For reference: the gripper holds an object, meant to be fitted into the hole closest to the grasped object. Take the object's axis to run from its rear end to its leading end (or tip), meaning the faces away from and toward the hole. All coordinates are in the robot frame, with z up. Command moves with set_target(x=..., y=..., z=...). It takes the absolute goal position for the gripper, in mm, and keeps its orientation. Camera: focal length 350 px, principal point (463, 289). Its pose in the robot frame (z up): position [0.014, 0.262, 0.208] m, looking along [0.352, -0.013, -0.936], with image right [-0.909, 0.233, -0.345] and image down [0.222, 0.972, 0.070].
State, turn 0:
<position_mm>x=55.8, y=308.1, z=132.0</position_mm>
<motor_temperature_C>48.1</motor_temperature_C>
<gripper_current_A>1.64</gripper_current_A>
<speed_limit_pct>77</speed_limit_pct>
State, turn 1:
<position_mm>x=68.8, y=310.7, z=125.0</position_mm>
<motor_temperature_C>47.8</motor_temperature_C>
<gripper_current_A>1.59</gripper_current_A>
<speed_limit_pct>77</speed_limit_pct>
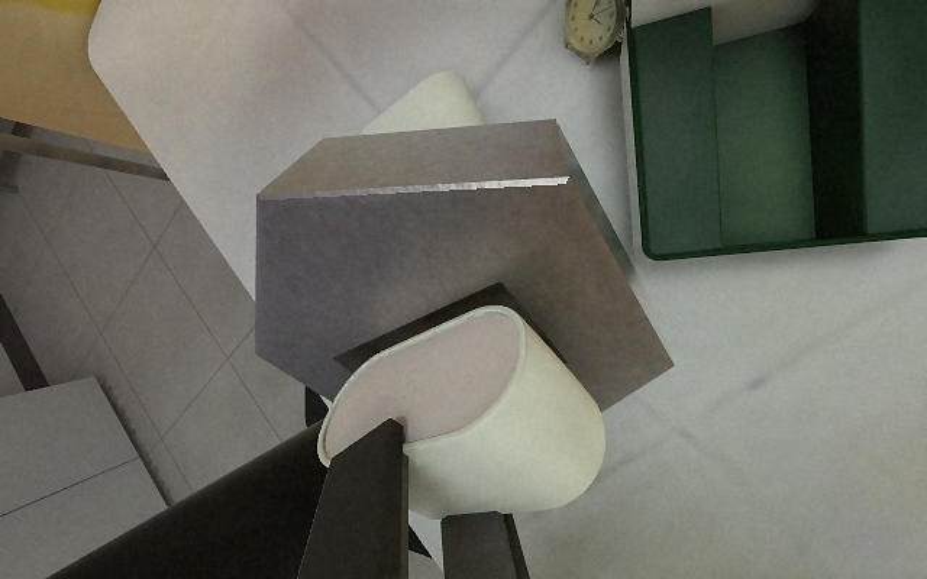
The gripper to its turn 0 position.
set_target(x=55.8, y=308.1, z=132.0)
